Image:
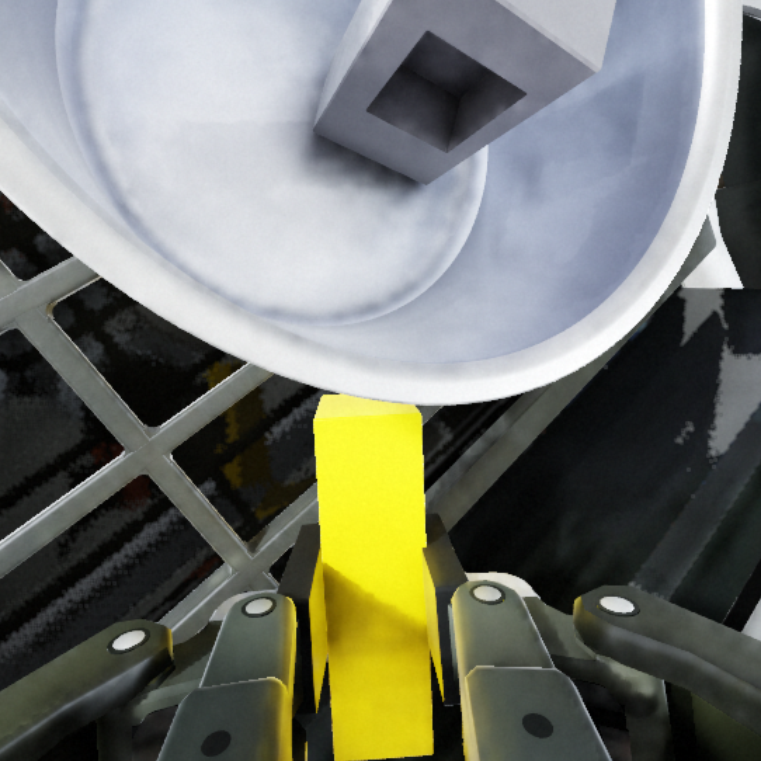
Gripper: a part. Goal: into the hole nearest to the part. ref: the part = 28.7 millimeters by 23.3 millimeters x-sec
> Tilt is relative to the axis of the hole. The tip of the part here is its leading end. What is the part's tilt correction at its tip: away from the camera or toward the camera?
The tip needs 10° away from the camera.

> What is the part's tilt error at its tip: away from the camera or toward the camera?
The tip is off by 10° toward the camera.

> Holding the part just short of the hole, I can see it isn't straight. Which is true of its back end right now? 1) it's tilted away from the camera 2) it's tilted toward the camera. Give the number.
1

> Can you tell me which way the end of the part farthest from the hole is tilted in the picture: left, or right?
Right

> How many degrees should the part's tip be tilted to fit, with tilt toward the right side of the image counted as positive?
16°

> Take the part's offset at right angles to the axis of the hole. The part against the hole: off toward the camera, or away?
away

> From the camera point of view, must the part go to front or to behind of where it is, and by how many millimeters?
To front, 2.9 mm
